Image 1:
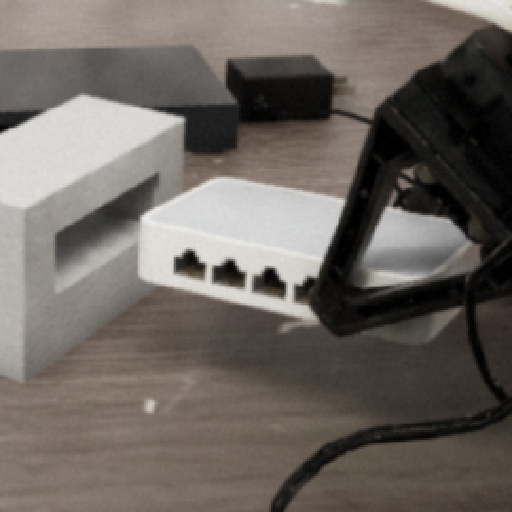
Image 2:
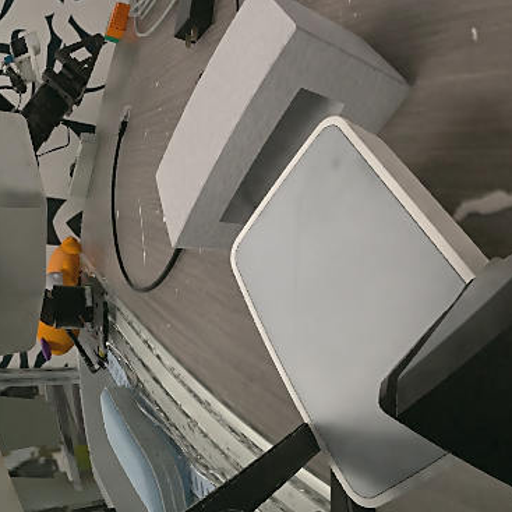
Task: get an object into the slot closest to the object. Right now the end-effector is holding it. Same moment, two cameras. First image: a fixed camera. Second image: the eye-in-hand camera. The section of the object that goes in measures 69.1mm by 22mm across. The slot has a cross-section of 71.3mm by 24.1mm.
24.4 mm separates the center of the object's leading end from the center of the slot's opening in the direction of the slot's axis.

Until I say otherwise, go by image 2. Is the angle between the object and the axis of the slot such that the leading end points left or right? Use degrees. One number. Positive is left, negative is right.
1
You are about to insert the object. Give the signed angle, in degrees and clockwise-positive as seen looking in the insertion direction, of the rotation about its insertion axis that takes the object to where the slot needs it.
-6°
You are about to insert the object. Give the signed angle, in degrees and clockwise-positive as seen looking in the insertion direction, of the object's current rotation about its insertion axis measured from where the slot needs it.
+6°
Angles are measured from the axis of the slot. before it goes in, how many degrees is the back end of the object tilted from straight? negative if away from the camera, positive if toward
+3°
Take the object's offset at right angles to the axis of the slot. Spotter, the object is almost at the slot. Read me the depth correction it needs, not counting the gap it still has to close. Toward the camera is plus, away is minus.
-9.3 mm
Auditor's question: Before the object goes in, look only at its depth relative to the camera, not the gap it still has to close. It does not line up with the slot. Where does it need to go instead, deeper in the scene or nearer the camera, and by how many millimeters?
Deeper in the scene, 9.3 mm
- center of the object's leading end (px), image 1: x=176, y=224
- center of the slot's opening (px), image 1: x=109, y=231
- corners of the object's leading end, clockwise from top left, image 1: x=137, y=216, x=214, y=177, x=211, y=230, x=134, y=275
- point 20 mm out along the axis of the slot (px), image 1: x=156, y=244
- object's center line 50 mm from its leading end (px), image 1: x=306, y=251
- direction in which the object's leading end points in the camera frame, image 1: [-0.84, -0.15, 0.53]
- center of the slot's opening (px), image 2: x=278, y=165
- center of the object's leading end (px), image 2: x=295, y=192
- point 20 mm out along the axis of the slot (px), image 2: x=296, y=198
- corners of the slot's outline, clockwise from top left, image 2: x=301, y=87, x=346, y=105, x=262, y=225, x=218, y=221
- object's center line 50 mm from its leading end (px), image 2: x=362, y=301
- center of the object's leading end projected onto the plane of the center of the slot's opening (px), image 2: x=272, y=150
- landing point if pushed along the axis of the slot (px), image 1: x=119, y=208
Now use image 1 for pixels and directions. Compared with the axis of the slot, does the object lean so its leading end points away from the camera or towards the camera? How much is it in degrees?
towards, 2°
